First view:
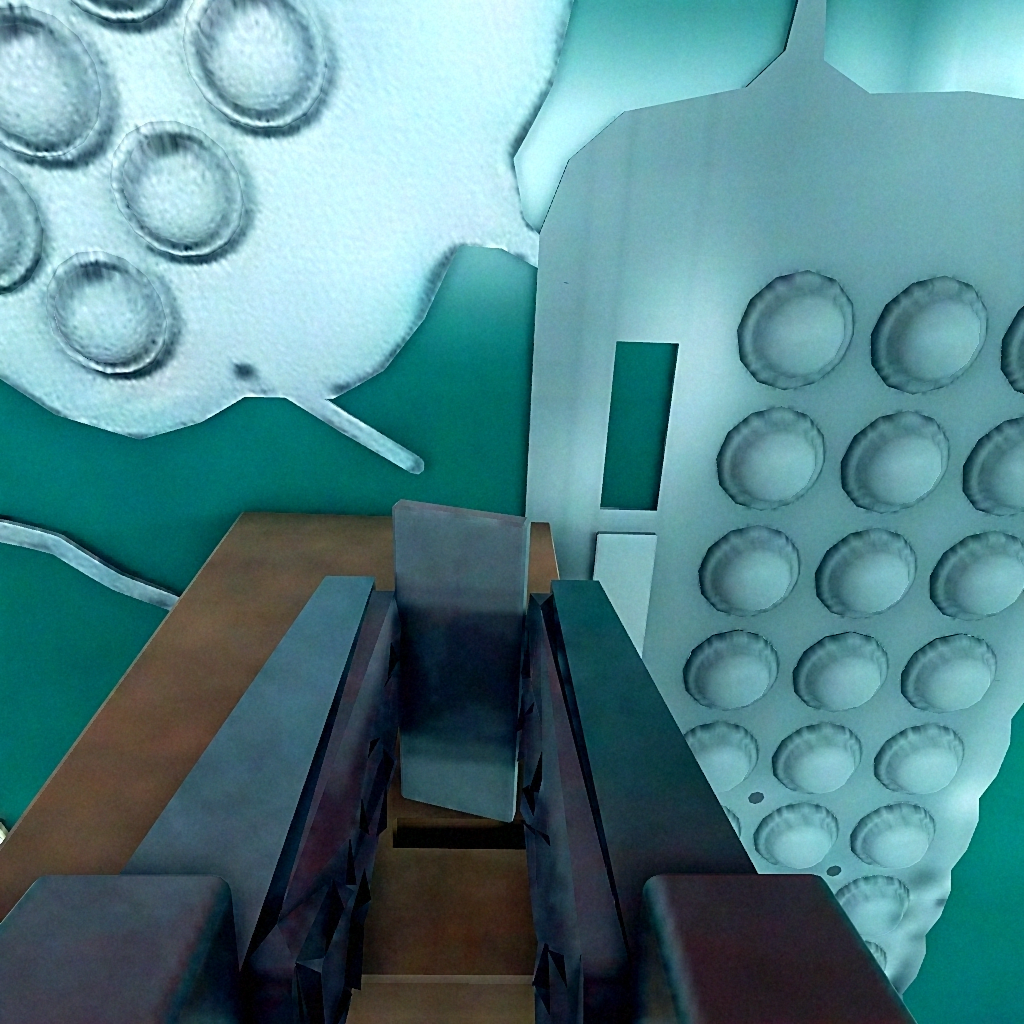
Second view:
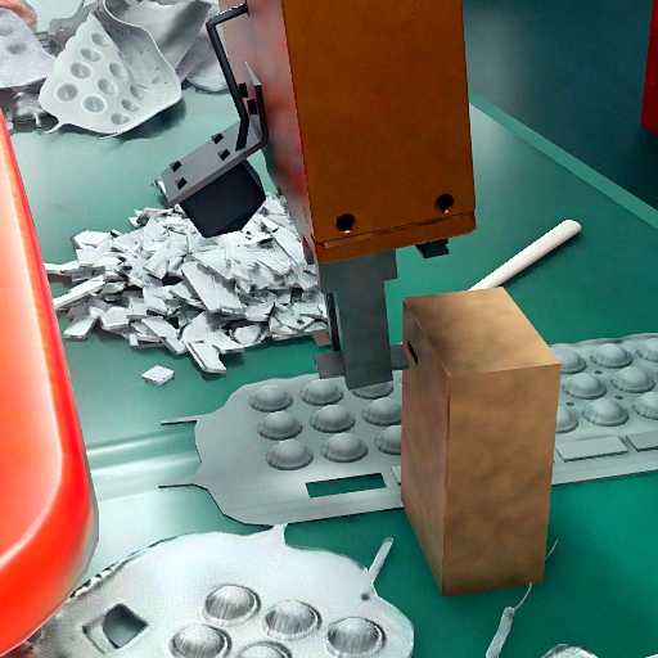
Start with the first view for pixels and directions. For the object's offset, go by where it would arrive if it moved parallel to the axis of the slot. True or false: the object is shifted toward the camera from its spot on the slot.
False
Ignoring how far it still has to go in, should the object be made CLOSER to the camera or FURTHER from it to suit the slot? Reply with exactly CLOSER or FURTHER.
CLOSER
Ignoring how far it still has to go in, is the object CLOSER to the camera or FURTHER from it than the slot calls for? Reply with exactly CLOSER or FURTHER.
FURTHER
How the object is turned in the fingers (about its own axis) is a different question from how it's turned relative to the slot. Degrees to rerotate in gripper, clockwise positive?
-16.7°
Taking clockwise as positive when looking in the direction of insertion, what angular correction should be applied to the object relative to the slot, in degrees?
-16.5°
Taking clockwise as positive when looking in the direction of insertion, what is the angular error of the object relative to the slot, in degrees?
16.5°
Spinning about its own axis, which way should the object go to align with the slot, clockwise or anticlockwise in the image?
It should go anticlockwise.
